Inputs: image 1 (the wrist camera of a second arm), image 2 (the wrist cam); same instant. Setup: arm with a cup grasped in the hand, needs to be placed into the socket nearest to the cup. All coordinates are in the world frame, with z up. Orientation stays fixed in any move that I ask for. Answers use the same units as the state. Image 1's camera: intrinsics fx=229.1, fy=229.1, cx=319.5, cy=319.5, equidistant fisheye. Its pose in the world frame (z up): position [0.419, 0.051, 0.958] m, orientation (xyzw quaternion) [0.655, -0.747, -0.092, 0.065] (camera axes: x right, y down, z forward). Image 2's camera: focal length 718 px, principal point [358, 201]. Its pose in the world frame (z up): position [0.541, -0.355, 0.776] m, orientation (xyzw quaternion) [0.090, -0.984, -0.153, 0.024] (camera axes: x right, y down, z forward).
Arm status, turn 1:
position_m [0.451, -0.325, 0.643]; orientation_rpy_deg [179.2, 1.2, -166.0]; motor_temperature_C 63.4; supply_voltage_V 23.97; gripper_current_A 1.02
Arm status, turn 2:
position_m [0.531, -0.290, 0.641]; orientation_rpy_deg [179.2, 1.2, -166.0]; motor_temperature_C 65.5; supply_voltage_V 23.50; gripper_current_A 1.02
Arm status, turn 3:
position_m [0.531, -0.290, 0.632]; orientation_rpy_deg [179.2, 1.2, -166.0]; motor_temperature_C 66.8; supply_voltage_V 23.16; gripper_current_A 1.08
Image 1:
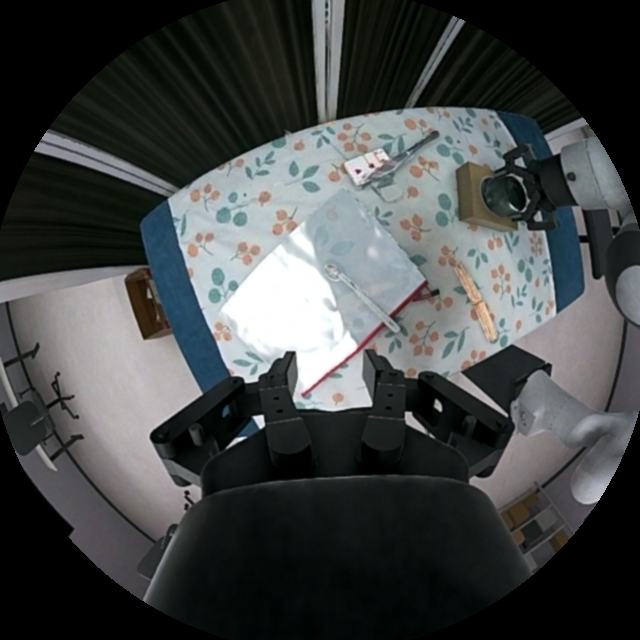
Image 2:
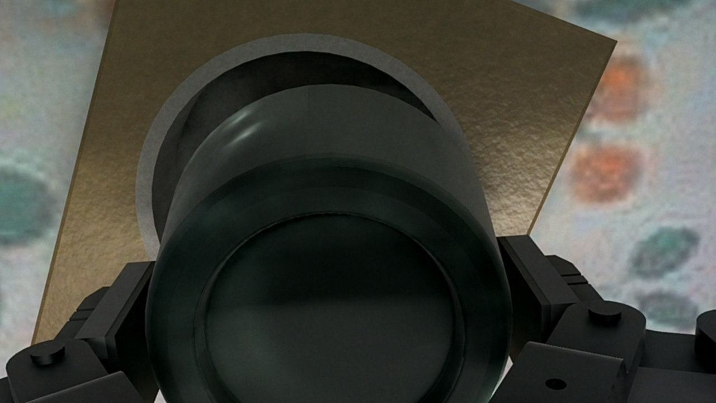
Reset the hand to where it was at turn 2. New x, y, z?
[0.531, -0.290, 0.641]
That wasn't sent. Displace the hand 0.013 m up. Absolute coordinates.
[0.531, -0.290, 0.645]
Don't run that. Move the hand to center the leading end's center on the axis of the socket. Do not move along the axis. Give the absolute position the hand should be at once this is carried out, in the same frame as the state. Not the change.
[0.538, -0.295, 0.632]
